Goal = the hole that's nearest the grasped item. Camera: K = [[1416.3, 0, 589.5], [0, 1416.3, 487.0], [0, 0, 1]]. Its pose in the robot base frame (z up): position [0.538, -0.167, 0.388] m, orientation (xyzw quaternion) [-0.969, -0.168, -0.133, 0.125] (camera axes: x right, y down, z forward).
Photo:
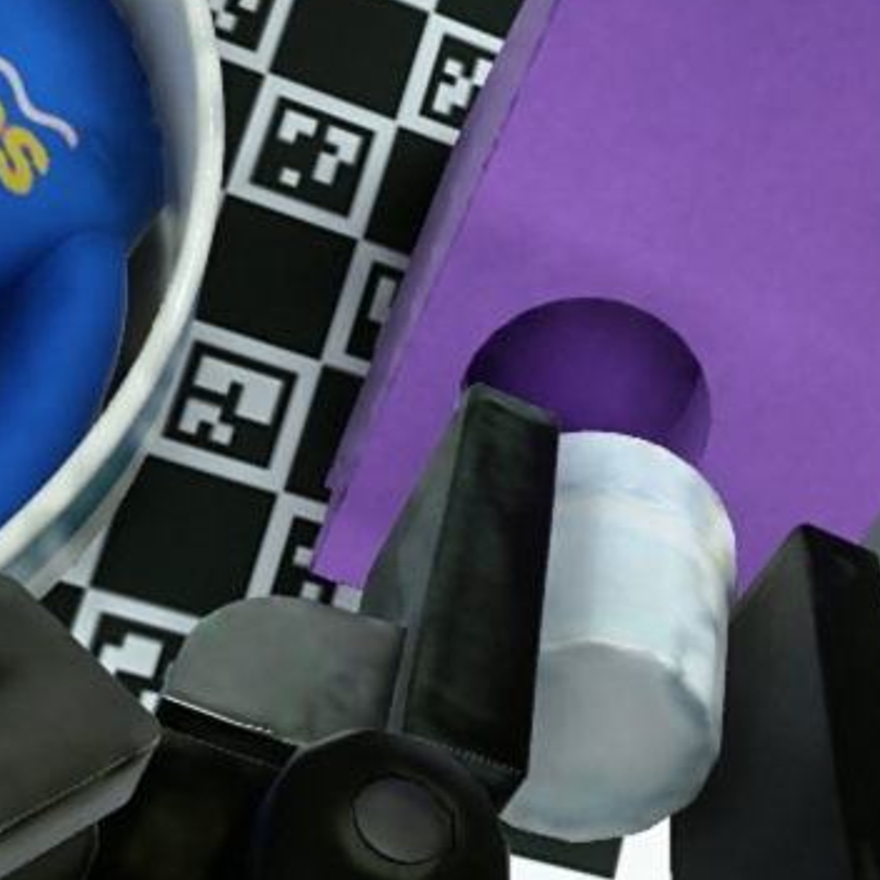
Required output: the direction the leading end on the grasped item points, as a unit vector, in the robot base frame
[0.00, 0.72, -0.70]
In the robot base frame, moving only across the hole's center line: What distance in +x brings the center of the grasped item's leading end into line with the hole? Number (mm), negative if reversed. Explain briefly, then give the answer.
Move right ≈ -0.3 mm, along [0.90, 0.31, 0.30]
Move away from the camera ≈ 3.4 mm, along [0.43, -0.65, -0.63]
x: -0.3 × 0.9 + 3.4 × 0.43 = 1.2 mm
Answer: +1.2
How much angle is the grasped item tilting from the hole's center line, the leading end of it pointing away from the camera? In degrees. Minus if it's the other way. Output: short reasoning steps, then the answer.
If it were straight, the grasped item would be seen about 33° from end-on
It's seen about 34° from end-on
Its back end leans 34 - 33 = 1° away from the camera, so its leading end points towards the camera
Answer: -1
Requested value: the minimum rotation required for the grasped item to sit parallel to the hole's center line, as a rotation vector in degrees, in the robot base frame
[-1, 0, 0]
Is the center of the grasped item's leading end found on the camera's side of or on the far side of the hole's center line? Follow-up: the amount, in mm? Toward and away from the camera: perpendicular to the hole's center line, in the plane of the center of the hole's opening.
Camera's side, 3.4 mm
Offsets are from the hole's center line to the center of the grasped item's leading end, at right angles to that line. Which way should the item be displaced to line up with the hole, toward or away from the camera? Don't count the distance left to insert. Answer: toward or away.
away
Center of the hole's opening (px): [583, 418]
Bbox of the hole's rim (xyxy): [455, 297, 711, 529]
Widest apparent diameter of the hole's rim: 257 px
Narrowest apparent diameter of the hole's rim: 231 px
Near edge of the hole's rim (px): [581, 296]
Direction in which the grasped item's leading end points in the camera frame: [0.00, -0.51, 0.86]
